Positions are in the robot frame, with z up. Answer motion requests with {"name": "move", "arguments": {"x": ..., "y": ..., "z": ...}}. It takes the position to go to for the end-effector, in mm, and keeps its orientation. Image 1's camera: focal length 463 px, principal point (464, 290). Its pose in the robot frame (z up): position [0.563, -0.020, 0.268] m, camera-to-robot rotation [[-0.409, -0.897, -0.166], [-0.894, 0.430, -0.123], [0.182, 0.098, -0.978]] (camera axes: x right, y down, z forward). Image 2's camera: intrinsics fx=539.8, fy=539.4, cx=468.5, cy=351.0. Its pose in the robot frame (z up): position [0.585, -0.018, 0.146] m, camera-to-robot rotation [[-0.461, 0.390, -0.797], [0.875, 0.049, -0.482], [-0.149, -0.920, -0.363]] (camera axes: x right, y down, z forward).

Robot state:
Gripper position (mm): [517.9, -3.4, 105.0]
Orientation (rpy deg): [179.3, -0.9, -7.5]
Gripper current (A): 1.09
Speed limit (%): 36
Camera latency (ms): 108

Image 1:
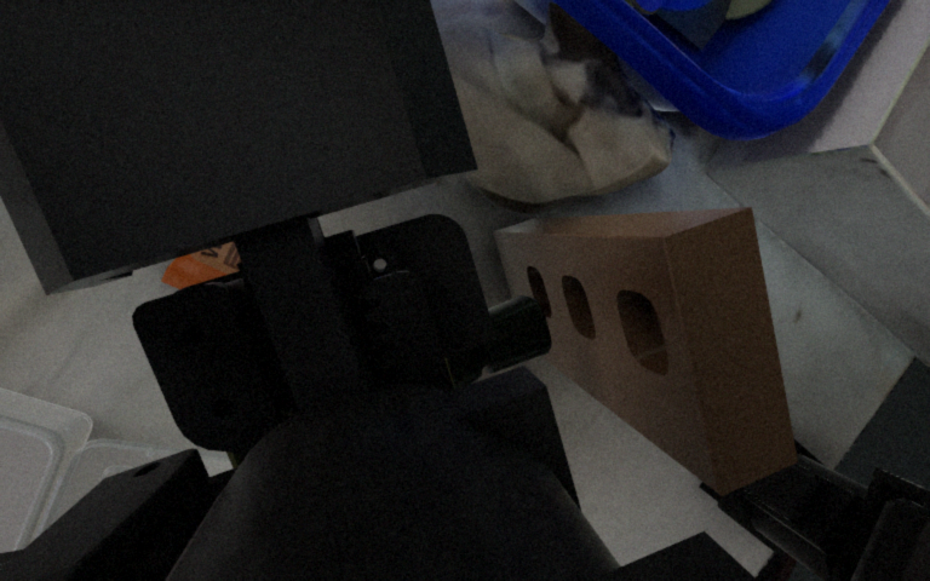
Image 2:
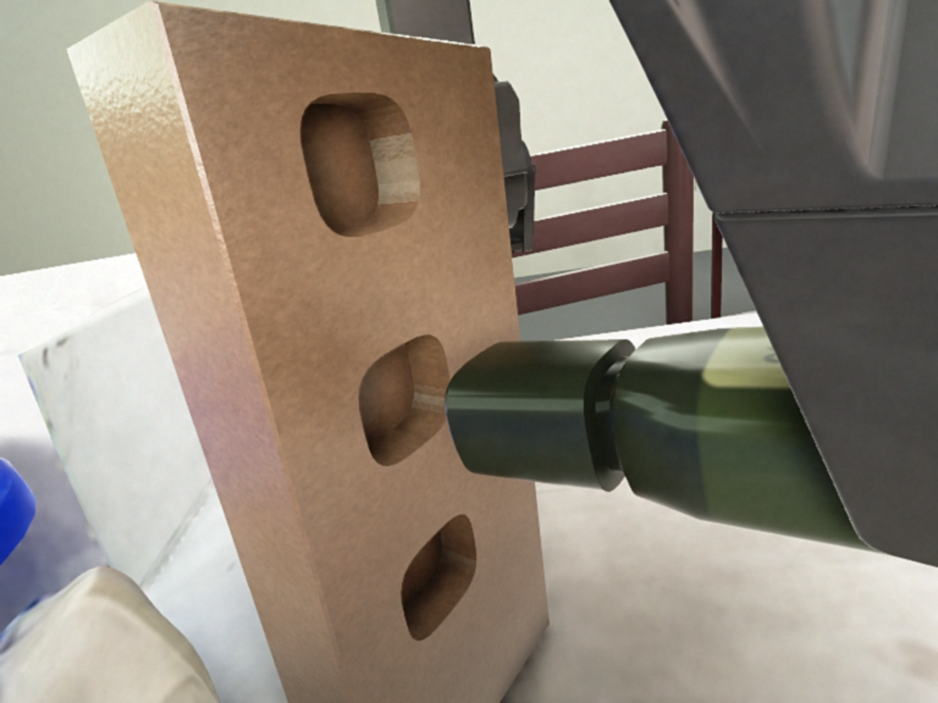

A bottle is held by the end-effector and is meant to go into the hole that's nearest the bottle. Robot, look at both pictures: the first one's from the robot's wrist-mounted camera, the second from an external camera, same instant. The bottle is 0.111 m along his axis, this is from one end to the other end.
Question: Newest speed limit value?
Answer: 36%
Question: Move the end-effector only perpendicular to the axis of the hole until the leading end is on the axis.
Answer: {"name": "move", "arguments": {"x": 517.9, "y": -3.4, "z": 103.2}}
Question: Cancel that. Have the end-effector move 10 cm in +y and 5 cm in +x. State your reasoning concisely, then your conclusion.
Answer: Now at [517.9, -3.4, 105.0]
Move by [50.0, 100.0, 0.0]
x: 517.9 + 50.0 = 567.9
y: -3.4 + 100.0 = 96.6
z: 105.0 + 0.0 = 105.0
Answer: {"name": "move", "arguments": {"x": 567.9, "y": 96.6, "z": 105.0}}
